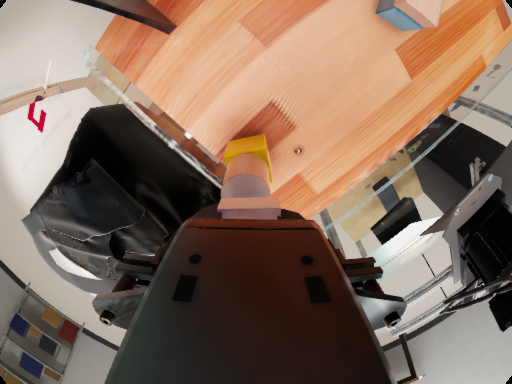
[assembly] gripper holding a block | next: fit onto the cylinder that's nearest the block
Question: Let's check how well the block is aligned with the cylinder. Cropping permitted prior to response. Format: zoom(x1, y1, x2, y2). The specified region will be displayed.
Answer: zoom(190, 150, 310, 270)
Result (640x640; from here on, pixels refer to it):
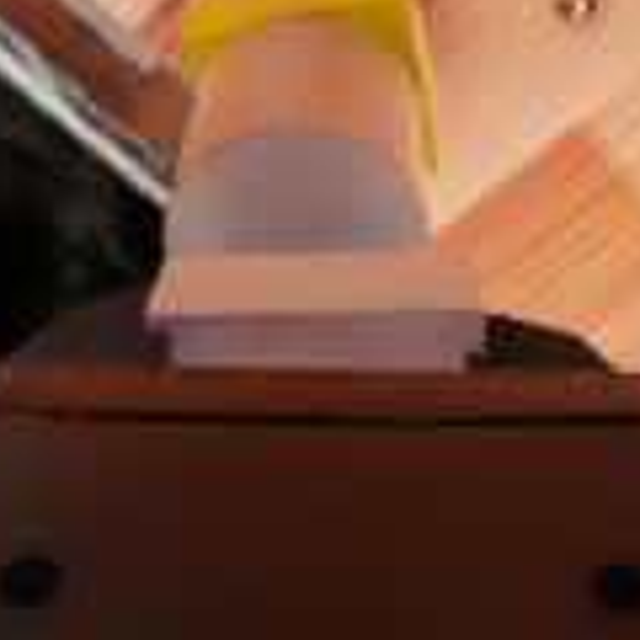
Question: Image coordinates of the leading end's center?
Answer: [320, 386]
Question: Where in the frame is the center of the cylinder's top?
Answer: [295, 247]
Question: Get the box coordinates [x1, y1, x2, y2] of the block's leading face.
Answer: [163, 247, 471, 507]
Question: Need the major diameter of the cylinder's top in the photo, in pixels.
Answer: 269
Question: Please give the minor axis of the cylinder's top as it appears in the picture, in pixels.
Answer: 224
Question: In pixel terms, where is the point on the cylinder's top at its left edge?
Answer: [160, 238]
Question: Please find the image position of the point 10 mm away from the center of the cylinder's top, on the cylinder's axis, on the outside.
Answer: [291, 302]
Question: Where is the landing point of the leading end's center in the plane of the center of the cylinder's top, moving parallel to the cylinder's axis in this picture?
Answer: [324, 307]
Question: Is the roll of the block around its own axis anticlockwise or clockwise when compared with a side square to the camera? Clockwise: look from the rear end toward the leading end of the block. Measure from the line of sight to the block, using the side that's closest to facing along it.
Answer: anticlockwise
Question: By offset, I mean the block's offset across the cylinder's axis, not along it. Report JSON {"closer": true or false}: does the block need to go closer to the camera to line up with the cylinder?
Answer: {"closer": true}
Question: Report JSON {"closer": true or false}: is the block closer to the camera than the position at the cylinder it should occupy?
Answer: {"closer": false}
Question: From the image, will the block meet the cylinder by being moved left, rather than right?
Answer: Yes
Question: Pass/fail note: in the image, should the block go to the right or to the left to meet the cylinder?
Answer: To the left
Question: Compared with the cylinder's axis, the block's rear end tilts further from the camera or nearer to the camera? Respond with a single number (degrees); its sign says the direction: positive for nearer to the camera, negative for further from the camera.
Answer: +13
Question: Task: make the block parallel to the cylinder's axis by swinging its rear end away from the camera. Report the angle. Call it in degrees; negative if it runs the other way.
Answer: +13
